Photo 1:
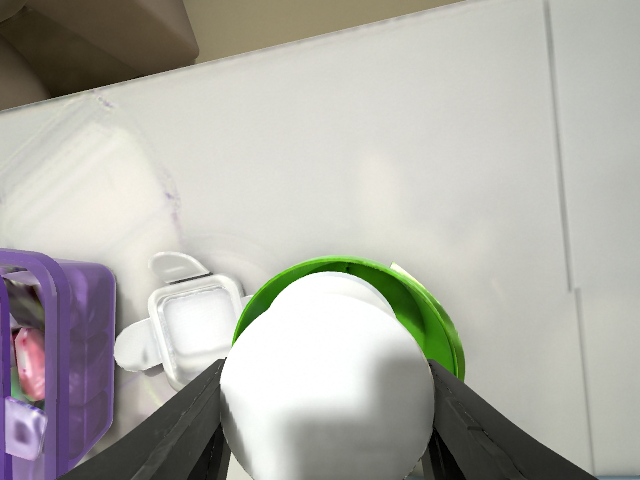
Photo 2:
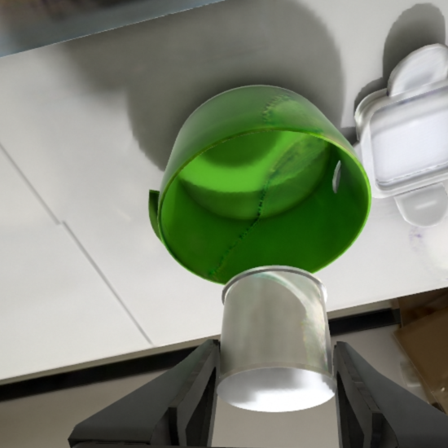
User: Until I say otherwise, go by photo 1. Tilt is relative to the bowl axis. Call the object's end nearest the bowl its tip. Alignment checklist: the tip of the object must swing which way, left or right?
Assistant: right
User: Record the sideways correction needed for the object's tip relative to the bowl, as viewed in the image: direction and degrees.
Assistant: Right, 6°
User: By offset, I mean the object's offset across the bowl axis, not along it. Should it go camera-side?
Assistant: No.
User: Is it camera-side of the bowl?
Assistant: Yes.
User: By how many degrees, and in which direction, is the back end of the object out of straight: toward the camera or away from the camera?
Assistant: 6°, toward the camera
